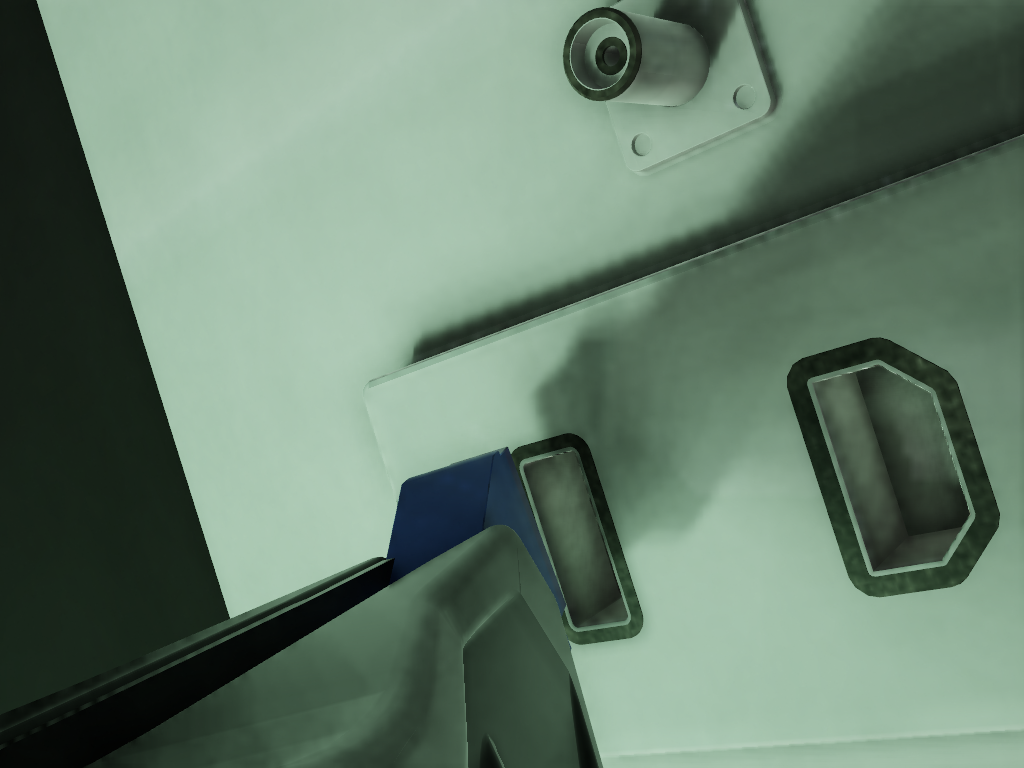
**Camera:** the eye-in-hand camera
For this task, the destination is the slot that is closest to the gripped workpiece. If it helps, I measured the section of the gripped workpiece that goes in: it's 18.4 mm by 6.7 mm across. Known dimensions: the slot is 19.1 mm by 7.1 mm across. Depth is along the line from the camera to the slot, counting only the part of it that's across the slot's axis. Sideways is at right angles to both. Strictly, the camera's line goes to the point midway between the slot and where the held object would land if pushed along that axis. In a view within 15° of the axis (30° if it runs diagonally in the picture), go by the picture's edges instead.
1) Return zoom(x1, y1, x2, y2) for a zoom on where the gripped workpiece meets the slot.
zoom(310, 310, 720, 720)
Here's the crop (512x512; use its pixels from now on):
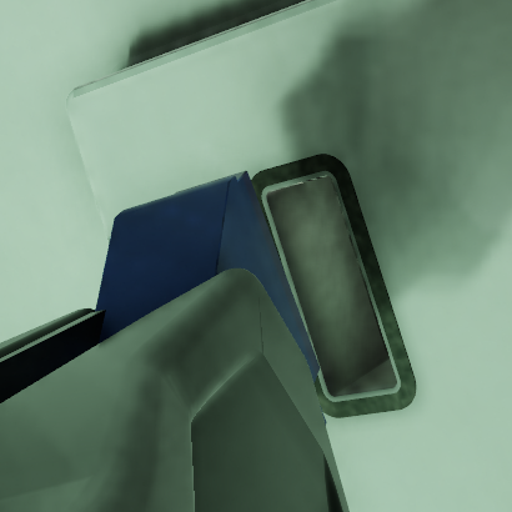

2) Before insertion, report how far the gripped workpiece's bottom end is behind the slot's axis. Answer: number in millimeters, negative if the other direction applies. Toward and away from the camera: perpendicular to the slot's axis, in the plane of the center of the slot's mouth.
1.0

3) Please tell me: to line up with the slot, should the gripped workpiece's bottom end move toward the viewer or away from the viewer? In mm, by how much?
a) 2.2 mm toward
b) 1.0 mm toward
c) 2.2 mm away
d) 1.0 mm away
b

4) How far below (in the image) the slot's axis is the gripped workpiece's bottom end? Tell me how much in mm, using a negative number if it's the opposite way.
-3.7

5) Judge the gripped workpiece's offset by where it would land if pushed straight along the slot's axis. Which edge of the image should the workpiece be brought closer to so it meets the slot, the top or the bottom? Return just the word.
bottom

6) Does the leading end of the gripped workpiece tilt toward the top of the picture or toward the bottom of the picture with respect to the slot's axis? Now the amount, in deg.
11 degrees up

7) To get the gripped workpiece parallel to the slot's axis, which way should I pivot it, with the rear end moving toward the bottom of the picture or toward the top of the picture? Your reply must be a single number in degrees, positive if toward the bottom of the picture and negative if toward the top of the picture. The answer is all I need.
-11

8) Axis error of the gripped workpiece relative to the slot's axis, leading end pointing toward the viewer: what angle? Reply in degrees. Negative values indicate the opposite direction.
-21
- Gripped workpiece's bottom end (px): (247, 280)
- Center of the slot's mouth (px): (328, 287)
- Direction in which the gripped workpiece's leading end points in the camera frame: [0.20, -0.16, 0.97]

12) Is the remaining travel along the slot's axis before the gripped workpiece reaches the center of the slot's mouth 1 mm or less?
No
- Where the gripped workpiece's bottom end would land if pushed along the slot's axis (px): (302, 254)
